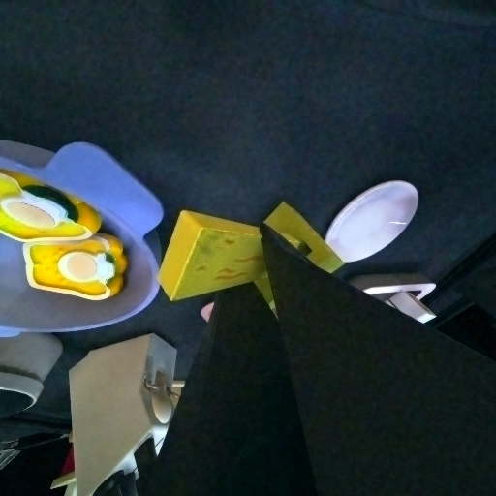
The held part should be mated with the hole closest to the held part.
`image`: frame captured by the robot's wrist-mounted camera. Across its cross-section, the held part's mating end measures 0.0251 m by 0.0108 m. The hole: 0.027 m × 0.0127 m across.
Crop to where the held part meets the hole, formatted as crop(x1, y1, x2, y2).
crop(150, 150, 340, 340)
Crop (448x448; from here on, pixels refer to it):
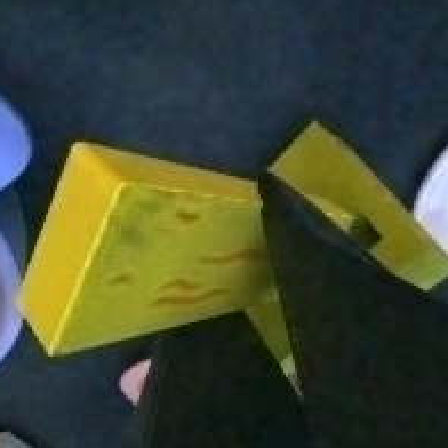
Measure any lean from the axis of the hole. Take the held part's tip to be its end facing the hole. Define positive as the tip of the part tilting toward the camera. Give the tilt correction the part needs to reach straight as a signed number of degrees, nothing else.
13
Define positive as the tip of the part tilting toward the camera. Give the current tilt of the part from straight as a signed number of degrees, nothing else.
-13
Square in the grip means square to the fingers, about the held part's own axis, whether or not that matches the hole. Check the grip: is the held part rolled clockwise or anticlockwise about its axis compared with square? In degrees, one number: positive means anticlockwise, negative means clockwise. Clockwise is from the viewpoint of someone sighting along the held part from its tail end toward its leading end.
15
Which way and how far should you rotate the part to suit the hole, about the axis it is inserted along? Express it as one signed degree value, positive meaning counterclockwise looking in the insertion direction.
-15°
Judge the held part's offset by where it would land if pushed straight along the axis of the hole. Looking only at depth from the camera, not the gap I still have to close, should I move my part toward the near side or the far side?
Toward the near side.
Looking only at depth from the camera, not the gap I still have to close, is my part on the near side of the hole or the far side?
It's on the far side.
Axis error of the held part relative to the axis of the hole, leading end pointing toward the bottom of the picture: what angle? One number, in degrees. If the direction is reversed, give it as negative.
-10
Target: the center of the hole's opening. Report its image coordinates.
(331, 253)
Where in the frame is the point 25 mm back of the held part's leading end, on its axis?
(270, 247)
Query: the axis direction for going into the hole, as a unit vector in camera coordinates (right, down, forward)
[0.67, 0.26, 0.69]
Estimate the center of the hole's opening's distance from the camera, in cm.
11.4 cm
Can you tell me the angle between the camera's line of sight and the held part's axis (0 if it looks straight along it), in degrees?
24
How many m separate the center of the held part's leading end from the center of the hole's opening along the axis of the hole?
0.0050 m
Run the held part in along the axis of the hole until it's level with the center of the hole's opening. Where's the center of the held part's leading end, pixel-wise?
(324, 250)
